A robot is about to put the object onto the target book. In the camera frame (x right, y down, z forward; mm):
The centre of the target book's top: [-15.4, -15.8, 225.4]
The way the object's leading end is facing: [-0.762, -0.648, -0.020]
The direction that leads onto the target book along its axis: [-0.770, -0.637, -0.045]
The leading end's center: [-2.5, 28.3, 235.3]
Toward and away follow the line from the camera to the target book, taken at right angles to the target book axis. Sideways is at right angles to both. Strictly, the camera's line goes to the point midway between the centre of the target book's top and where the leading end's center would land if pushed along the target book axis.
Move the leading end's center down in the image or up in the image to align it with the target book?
up
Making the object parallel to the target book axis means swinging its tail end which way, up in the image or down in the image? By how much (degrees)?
up, 0.9°
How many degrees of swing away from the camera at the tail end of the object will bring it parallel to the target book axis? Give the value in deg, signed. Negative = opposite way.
1.4
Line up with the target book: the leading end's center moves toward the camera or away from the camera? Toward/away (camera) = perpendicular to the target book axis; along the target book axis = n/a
toward
